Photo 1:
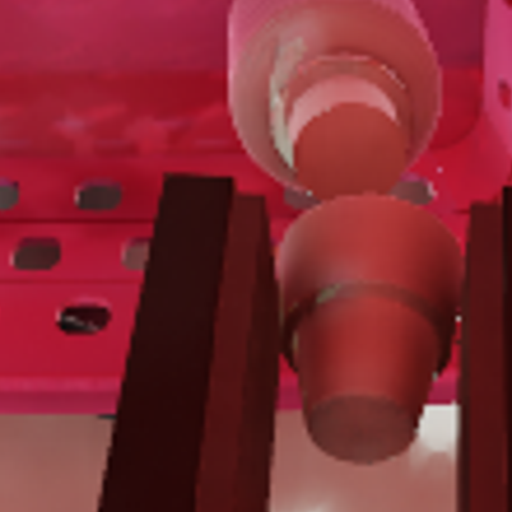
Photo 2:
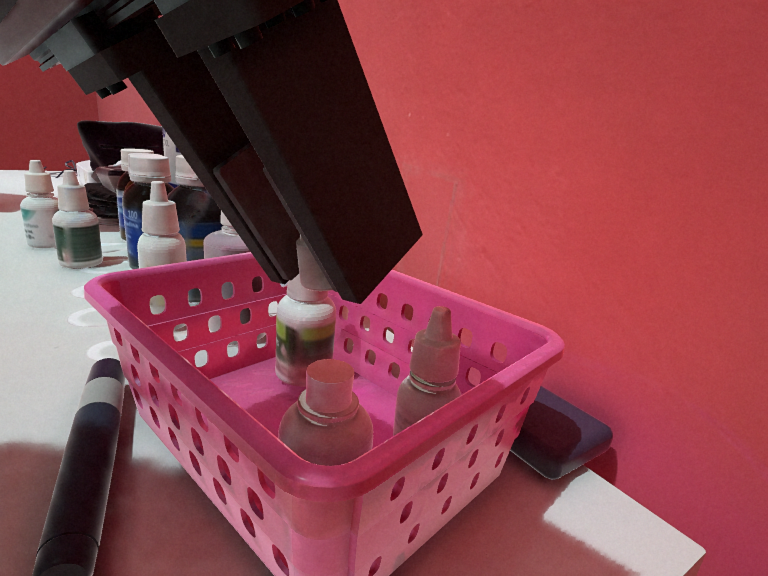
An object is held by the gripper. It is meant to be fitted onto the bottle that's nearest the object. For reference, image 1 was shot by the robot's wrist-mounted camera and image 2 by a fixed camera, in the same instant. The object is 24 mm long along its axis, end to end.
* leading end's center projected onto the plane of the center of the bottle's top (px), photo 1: [347, 155]

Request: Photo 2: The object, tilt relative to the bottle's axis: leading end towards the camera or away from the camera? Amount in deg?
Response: away, 2.5°
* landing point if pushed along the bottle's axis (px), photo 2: [330, 369]
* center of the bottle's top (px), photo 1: [350, 156]
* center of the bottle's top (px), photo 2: [330, 370]
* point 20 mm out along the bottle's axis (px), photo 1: [365, 226]
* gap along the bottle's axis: 29.7 mm
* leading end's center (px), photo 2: [335, 277]

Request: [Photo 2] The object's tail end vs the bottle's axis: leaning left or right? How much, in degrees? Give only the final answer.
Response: left, 14.6°

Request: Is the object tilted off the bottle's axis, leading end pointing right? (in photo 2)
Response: yes
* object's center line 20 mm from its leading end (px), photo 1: [363, 400]
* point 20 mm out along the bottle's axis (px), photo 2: [334, 309]
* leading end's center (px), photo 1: [371, 265]
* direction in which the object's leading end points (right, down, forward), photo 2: [0.16, 0.91, 0.39]

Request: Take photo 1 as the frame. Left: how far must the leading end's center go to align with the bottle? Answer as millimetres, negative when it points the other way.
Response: -0.3
